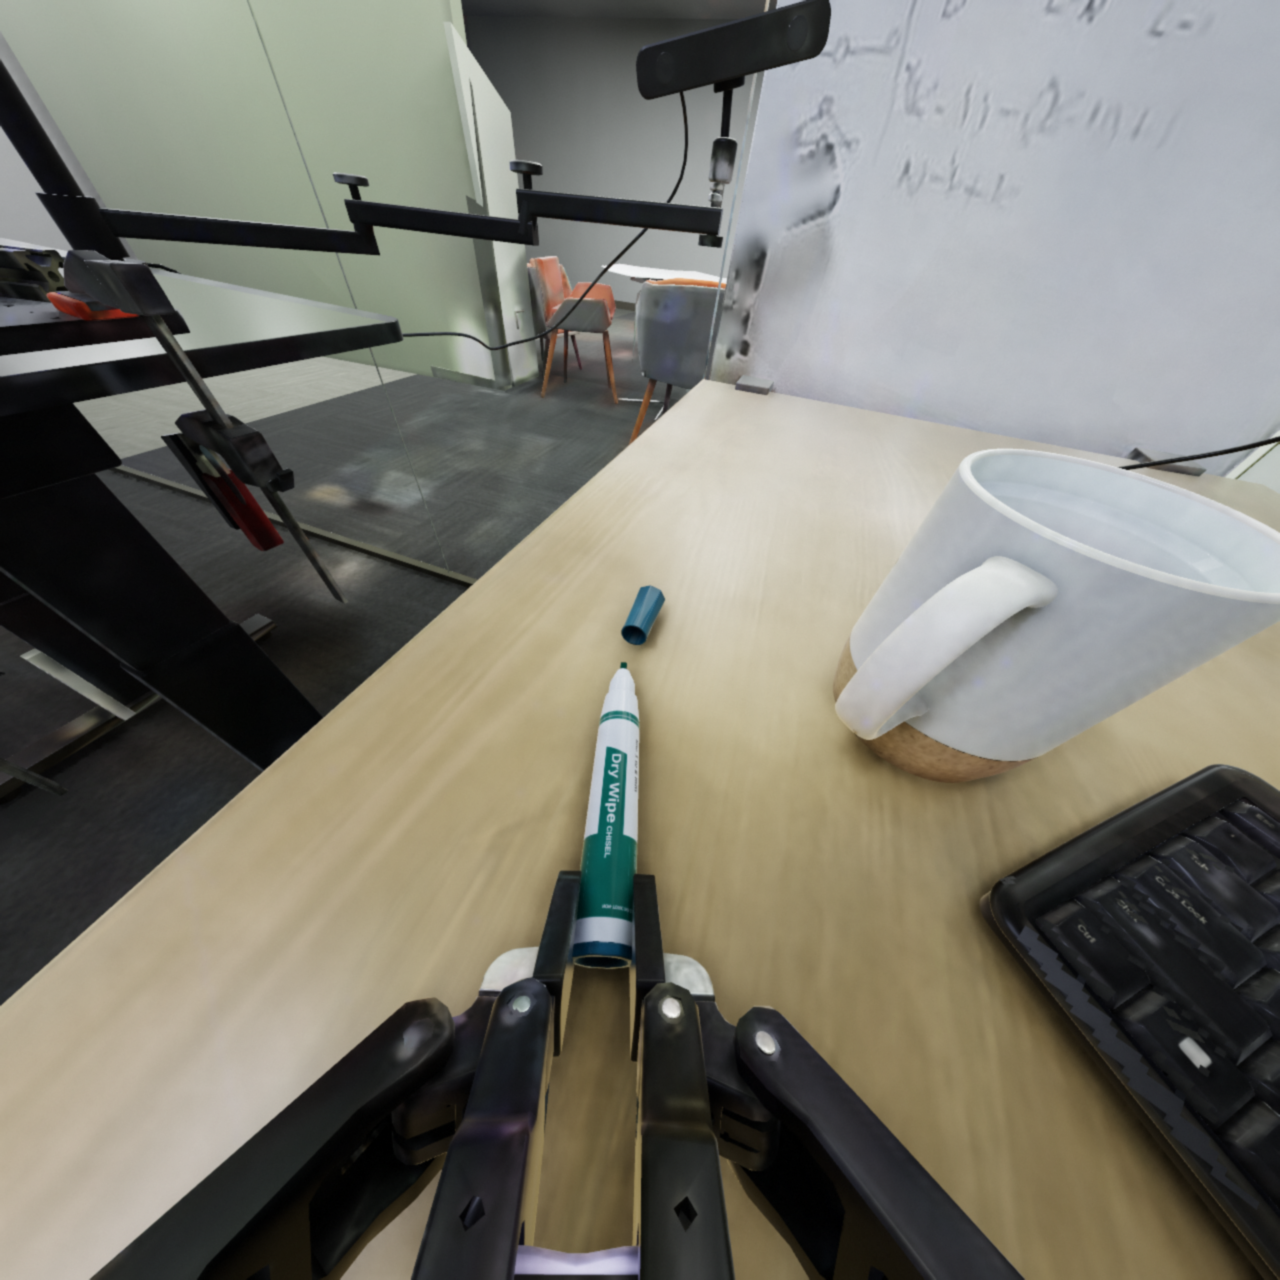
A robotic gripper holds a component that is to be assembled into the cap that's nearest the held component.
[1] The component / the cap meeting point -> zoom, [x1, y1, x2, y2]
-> [560, 620, 670, 730]
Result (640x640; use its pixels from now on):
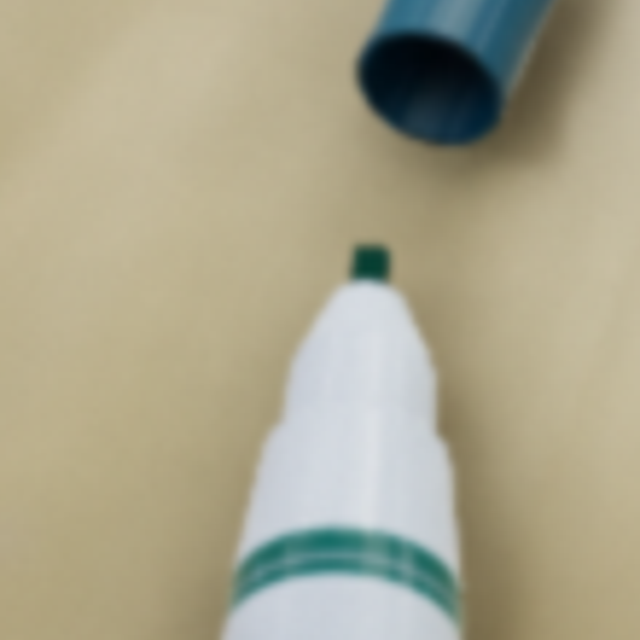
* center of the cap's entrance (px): (429, 88)
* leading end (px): (372, 251)
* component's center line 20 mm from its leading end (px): (359, 426)
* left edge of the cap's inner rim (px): (364, 59)
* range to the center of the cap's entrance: 21.3 cm
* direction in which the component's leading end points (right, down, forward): [0.02, -0.67, 0.74]
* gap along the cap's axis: 18 mm
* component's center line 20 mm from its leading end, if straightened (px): (295, 423)
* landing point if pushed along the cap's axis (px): (432, 117)
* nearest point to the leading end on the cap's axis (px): (368, 222)
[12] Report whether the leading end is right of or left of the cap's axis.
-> right
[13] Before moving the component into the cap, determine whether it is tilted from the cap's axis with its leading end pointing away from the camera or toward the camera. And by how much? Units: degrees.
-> 7° away
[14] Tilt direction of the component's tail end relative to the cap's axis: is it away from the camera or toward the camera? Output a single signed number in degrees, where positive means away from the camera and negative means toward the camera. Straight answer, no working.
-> -7
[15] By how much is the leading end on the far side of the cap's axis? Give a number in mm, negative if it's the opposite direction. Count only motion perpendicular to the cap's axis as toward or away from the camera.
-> 3
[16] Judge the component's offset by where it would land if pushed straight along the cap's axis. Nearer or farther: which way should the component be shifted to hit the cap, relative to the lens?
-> Nearer
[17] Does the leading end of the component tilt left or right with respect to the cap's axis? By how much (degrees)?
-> 14° left
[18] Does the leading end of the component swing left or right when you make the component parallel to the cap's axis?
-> right
